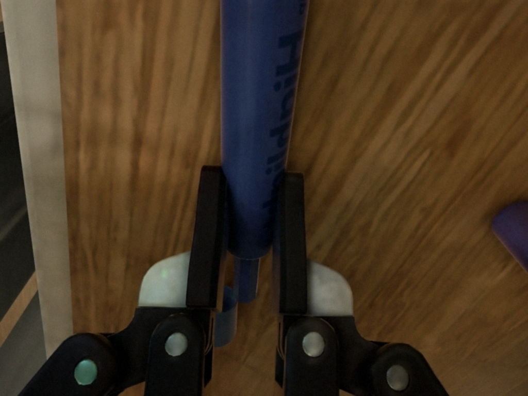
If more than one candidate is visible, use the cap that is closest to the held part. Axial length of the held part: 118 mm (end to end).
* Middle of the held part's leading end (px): (245,293)
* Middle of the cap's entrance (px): (220,298)
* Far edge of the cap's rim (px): (222,285)
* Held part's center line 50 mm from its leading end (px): (252,182)
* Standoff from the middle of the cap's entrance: 17 mm
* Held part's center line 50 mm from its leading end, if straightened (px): (266,184)
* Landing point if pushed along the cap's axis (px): (239,320)
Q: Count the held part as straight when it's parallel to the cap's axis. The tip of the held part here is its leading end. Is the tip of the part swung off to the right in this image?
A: Yes.
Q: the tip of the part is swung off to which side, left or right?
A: right
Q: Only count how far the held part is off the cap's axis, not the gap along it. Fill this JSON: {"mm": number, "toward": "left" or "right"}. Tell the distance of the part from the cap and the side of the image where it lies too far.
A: {"mm": 9, "toward": "right"}
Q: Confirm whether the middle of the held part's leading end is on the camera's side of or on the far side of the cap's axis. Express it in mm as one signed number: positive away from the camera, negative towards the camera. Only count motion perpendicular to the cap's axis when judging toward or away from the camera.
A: -9
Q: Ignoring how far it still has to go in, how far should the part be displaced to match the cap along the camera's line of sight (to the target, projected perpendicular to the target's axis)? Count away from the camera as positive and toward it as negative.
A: +9 mm
